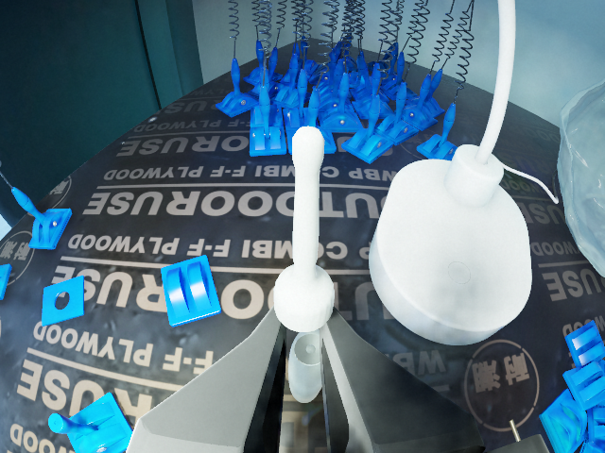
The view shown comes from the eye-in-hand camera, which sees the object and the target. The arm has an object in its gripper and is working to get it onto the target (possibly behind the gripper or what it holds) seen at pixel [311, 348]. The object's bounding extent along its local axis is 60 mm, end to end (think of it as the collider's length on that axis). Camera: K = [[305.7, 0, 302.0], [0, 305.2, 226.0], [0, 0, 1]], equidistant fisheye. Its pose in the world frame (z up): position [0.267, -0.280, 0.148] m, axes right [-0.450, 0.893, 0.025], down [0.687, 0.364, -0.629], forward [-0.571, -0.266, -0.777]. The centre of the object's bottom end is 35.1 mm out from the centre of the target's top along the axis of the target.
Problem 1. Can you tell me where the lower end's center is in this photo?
(303,305)
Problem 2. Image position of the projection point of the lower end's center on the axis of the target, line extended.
(316,316)
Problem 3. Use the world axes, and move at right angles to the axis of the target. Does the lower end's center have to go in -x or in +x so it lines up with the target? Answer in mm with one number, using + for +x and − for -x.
1.3
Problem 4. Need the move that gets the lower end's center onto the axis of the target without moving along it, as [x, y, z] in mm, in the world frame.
[1.3, 5.1, 0.0]
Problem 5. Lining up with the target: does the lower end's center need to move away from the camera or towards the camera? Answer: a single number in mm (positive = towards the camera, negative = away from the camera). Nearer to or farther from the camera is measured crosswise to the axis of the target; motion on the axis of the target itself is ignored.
3.0
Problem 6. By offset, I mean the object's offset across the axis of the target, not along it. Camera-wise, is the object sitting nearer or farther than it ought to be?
farther
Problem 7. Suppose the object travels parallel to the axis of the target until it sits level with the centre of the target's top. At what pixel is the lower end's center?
(301,340)
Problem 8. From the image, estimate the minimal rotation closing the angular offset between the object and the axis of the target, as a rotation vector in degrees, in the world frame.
[-2, 1, 0]
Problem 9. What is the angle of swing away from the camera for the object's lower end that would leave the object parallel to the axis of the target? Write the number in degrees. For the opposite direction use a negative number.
2
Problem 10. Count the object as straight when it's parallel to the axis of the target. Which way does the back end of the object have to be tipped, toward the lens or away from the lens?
Toward the lens
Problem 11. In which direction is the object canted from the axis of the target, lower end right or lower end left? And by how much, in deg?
right, 1 deg
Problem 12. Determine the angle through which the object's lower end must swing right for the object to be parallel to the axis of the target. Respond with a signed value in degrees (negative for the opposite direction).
-1
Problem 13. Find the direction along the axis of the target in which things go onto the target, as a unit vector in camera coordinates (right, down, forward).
[-0.02, 0.63, 0.78]
